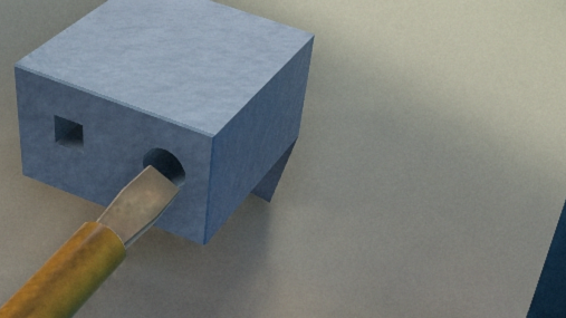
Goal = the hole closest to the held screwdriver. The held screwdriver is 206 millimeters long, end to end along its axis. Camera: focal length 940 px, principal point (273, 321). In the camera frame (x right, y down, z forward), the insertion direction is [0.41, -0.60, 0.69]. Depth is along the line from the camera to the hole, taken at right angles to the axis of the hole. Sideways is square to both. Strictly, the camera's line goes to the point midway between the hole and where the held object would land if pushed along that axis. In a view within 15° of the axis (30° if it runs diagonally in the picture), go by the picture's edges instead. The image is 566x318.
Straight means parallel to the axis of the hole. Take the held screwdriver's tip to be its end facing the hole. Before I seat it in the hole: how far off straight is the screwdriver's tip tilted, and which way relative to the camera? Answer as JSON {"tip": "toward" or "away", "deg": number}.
{"tip": "toward", "deg": 9}
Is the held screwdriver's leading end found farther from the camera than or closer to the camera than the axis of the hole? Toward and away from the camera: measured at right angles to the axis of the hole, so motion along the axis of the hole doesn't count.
Closer
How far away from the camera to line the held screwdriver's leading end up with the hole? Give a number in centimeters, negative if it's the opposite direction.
0.36
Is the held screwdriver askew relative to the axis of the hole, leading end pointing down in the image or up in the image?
Up
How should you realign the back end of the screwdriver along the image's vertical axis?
Tilt it up
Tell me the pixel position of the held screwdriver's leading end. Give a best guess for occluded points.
(164, 178)
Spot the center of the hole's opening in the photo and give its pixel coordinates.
(164, 169)
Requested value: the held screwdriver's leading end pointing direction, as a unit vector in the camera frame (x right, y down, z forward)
[0.46, -0.68, 0.56]
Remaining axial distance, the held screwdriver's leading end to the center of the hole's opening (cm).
0.49 cm
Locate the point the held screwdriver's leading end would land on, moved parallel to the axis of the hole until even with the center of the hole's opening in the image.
(180, 162)
